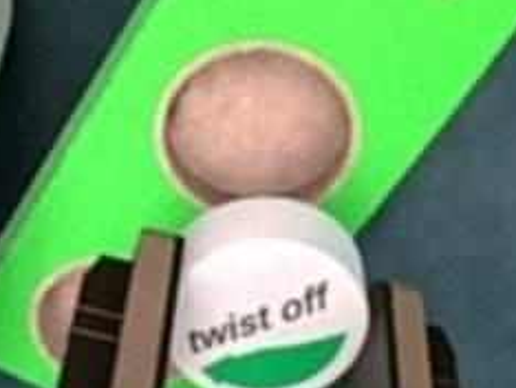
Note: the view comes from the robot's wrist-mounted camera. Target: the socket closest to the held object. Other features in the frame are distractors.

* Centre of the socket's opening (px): [257, 136]
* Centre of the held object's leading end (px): [262, 283]
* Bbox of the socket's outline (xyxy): [162, 49, 351, 216]
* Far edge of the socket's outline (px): [257, 216]
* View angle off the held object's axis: 35 degrees
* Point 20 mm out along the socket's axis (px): [257, 194]
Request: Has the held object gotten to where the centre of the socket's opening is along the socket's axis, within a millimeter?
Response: No
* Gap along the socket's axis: 27 mm
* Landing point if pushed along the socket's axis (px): [262, 198]
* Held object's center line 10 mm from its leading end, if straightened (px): [262, 321]
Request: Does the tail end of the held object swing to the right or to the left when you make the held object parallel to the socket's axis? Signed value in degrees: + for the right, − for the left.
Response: -3
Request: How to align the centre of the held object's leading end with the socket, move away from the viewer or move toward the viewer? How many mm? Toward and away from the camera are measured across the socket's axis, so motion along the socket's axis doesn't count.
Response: Toward, 13 mm
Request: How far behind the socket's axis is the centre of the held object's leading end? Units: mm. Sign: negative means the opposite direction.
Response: 13
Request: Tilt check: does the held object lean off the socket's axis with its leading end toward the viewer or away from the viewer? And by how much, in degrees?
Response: Away, 2 degrees
